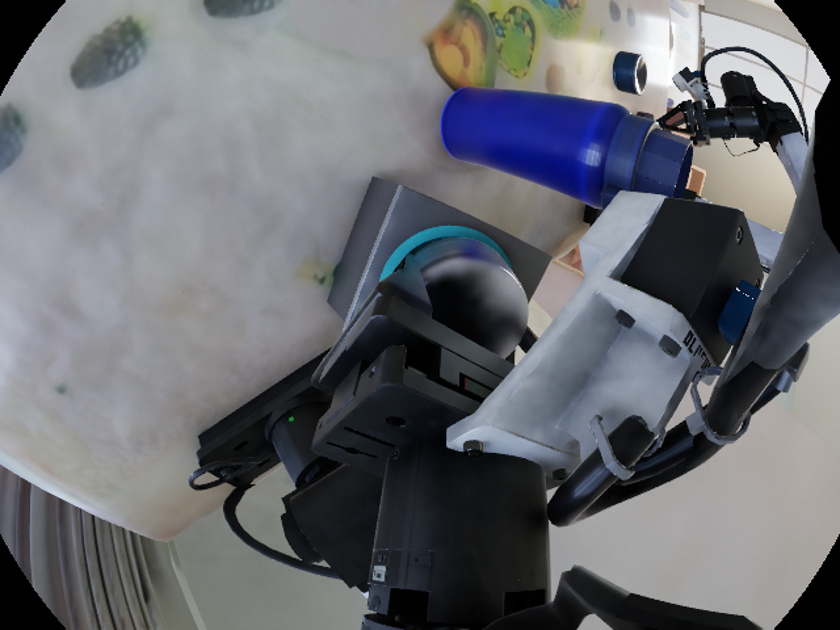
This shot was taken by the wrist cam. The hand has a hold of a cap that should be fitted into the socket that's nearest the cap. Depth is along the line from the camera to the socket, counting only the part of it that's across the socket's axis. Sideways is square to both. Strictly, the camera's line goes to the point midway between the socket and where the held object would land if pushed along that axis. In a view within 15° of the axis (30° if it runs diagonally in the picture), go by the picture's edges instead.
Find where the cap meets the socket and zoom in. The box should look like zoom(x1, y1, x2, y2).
zoom(320, 160, 570, 410)
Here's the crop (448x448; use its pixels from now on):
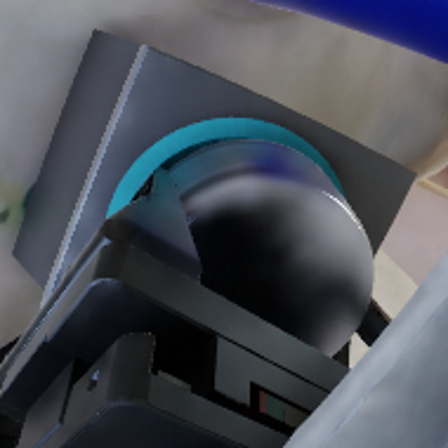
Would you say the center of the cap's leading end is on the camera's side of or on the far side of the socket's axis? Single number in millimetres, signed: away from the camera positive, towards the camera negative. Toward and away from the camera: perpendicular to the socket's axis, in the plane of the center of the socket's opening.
-1
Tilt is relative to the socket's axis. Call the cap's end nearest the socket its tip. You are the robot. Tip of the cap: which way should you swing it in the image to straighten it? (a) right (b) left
b
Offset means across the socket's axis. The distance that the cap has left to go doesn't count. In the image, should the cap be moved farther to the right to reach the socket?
No
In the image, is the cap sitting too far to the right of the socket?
Yes
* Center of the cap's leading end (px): (242, 240)
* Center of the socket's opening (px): (230, 244)
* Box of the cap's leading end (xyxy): [136, 138, 342, 329]
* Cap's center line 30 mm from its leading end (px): (259, 285)
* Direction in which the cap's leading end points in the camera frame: [-0.07, -0.48, 0.87]
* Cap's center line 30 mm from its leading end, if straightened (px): (263, 275)
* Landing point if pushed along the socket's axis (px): (239, 235)
